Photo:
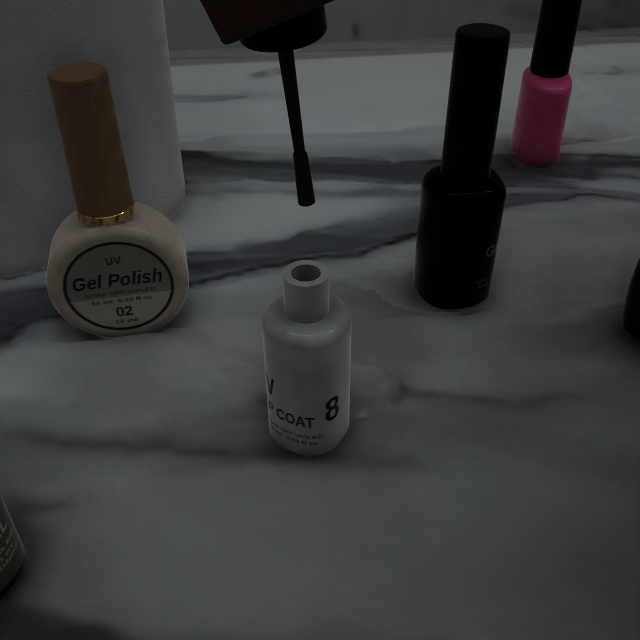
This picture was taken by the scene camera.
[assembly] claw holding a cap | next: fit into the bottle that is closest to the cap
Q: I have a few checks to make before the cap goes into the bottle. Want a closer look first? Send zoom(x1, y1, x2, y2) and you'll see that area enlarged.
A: zoom(150, 30, 430, 310)
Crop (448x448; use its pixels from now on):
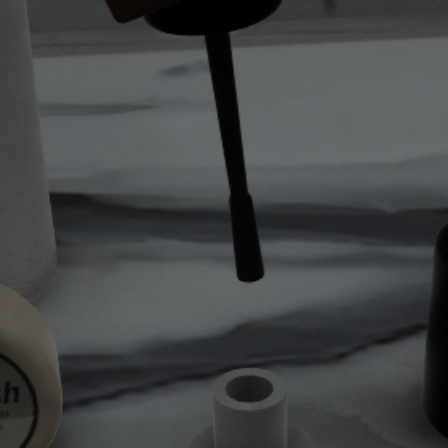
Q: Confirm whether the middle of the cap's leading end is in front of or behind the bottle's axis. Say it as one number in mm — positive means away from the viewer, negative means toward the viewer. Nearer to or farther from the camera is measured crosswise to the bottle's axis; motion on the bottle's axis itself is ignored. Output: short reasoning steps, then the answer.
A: Bottom at x=250, y=274, bottle at x=249, y=388
Gap along the axis ≈ 18.0 mm
Pushed straight in, it lands at x=253, y=381
Its miss has a component of 7.5 px away from the viewer
Scale that way ≈ 3.8 px/mm
Offset = 7.5 / 3.8 = 2.0 mm
So: 2.0
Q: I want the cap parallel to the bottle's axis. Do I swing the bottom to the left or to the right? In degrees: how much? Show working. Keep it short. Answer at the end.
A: Bottom at x=250, y=274
30 mm back along its center line: x=221, y=69
If it were straight, that would be at x=246, y=61
The difference has a component of 24.7 px to the left
At about 8.07 px/mm, that's 24.7 / 8.07 = 3.1 mm
Its upper end leans asin(3.1 / 30) = 6° that way, so its bottom points to the right
So: Left, 6 degrees
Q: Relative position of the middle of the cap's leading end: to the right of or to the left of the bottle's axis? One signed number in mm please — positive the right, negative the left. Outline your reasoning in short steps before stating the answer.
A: Bottom at x=250, y=274, bottle at x=249, y=388
Gap along the axis ≈ 18.0 mm
Pushed straight in, it lands at x=253, y=381
Its miss has a component of 3.9 px to the right
Scale that way ≈ 6.7 px/mm
Offset = 3.9 / 6.7 = 0.6 mm
So: 0.6
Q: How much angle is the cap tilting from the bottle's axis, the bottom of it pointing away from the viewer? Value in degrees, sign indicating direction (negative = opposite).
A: 4
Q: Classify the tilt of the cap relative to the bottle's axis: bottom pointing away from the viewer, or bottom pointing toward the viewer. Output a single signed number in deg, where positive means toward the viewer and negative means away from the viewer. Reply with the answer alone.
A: -4
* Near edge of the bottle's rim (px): x=249, y=402
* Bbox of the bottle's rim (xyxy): [225, 375, 273, 402]
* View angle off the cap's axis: 57 degrees
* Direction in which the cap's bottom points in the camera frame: [0.11, 0.74, 0.67]
